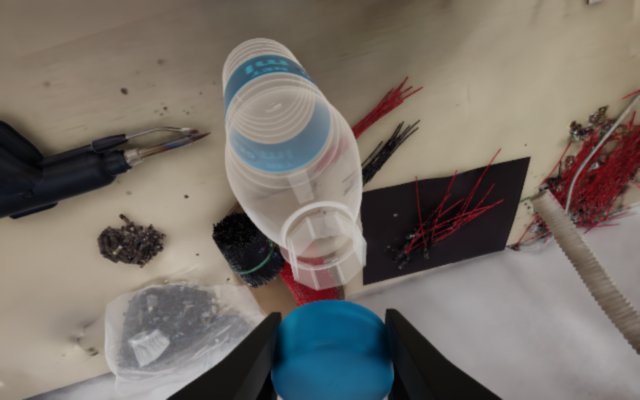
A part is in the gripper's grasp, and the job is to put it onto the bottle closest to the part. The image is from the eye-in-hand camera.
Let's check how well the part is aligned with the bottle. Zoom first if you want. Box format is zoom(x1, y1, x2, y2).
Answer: zoom(150, 140, 410, 400)
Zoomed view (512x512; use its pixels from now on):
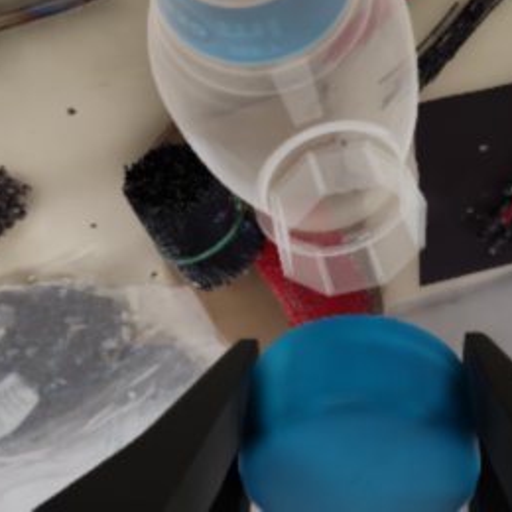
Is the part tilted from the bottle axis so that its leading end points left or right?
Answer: right
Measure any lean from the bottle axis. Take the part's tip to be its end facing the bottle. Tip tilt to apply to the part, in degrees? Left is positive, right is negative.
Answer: +13.3°
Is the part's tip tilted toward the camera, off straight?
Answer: No.
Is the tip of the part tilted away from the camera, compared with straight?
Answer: Yes
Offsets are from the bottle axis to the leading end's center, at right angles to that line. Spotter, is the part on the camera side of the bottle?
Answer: No
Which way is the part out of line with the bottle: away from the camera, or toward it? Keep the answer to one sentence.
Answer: It is out of line away from the camera.
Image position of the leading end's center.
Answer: [358, 392]
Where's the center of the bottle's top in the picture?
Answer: [355, 240]
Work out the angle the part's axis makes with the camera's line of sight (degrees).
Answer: 50.9°
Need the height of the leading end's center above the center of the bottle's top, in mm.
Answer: 23 mm
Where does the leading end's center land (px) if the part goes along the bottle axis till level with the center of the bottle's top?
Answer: [323, 277]
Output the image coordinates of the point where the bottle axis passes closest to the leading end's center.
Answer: [396, 352]
